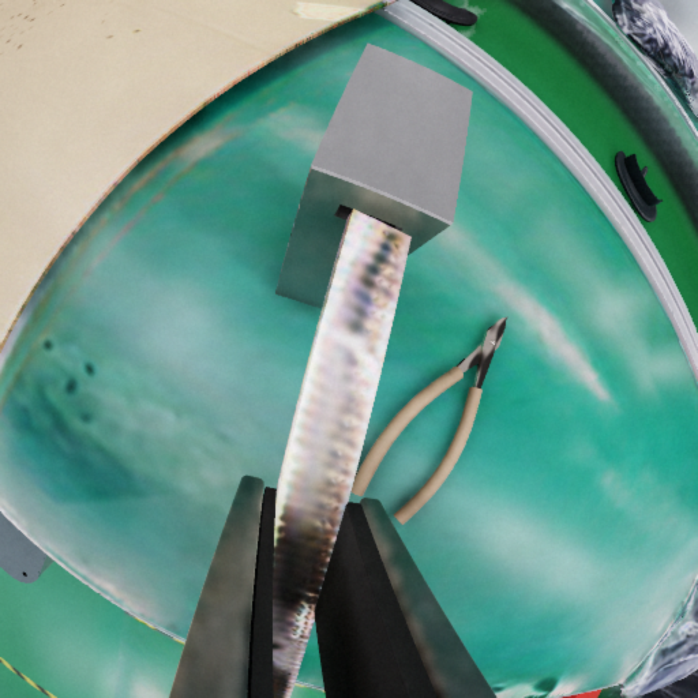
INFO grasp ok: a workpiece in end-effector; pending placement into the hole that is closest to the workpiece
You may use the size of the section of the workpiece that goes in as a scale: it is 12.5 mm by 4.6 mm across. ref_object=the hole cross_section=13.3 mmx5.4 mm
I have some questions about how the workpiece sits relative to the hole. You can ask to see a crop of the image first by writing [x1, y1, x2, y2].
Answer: [270, 160, 590, 480]
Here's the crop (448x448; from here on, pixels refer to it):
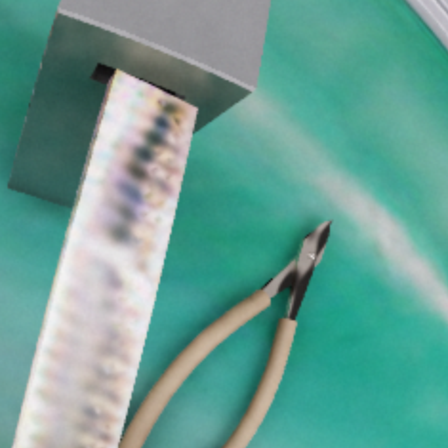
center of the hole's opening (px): (137, 87)
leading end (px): (153, 89)
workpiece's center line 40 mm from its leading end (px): (78, 380)
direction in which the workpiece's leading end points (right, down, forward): [0.25, -0.97, 0.05]
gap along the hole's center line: 1.4 mm
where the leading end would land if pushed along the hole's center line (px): (156, 80)
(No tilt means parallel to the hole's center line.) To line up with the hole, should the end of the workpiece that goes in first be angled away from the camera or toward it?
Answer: away
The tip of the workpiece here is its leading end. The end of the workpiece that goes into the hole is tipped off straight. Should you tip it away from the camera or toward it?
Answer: away
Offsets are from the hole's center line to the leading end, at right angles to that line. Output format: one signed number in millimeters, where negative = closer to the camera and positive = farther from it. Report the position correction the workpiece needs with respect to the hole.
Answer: 3.3
